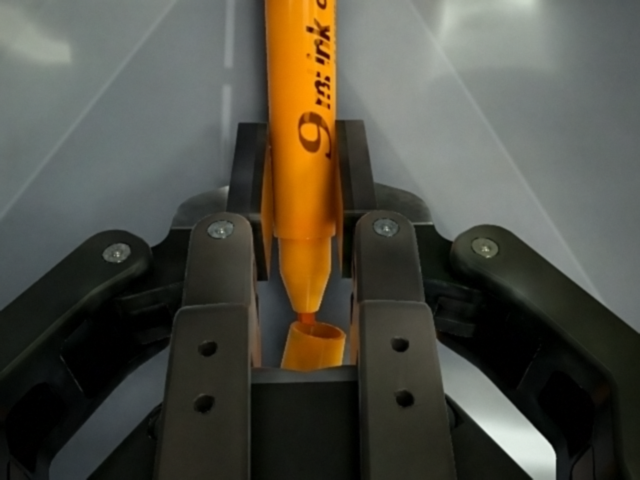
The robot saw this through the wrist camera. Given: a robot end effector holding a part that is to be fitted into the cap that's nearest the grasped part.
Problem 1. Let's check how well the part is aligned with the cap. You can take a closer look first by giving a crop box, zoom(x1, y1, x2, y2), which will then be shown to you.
zoom(250, 210, 400, 360)
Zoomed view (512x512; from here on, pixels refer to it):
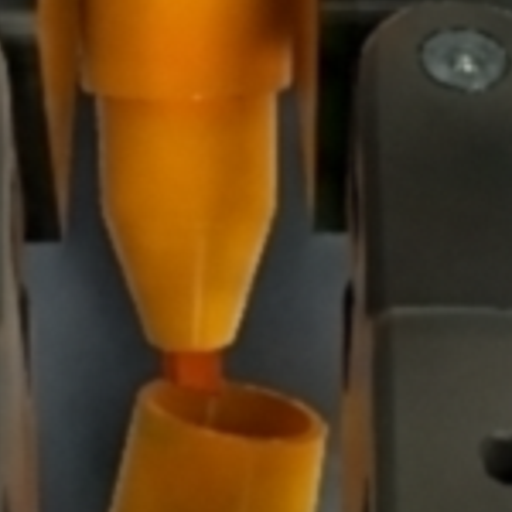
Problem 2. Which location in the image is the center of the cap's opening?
(232, 408)
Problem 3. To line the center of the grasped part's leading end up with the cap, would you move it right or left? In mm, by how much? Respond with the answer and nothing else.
3.0 mm right
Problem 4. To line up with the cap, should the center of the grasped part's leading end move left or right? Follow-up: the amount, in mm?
3.0 mm right
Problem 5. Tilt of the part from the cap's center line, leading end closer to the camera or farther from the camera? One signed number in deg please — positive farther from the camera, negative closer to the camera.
1
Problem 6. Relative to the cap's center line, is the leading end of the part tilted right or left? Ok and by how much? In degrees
11 degrees right
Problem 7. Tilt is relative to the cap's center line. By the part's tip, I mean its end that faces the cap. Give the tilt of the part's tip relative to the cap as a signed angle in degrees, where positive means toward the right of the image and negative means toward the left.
+11°
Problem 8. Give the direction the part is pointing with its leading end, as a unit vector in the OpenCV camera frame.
[0.01, 0.99, 0.15]
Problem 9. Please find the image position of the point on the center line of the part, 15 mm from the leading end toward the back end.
(194, 219)
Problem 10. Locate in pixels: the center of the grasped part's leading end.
(197, 398)
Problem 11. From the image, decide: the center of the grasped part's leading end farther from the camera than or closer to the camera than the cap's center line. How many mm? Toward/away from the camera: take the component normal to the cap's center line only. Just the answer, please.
2.4 mm closer
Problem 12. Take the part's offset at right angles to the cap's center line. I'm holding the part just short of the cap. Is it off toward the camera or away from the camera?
It's off toward the camera.
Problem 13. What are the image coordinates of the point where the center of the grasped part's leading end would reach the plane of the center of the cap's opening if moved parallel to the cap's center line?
(195, 410)
